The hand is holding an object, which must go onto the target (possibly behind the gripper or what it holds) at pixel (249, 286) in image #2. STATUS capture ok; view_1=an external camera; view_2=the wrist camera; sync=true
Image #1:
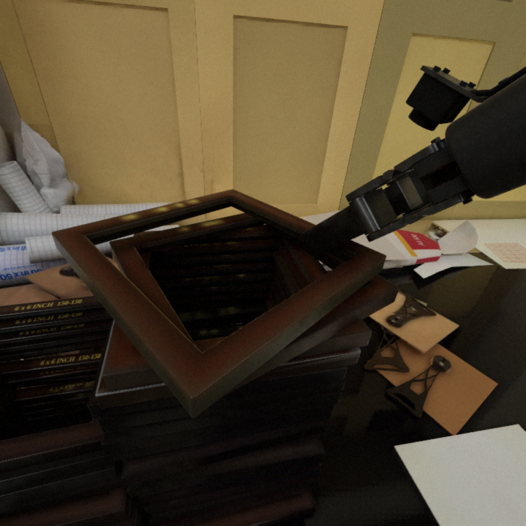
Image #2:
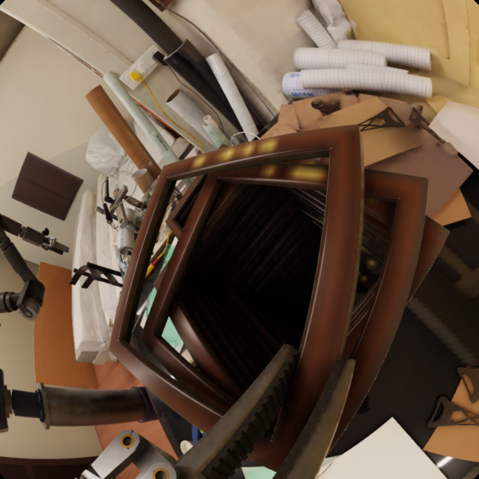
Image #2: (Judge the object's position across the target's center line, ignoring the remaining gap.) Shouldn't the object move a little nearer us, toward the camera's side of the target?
Yes

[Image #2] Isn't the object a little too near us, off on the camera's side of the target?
No

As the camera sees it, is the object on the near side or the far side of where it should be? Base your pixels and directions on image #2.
the far side

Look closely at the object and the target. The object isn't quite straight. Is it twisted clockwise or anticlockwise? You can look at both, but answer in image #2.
anticlockwise

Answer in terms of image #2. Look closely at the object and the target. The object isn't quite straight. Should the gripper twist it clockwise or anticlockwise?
clockwise

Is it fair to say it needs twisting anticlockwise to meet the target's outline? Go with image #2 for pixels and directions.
No
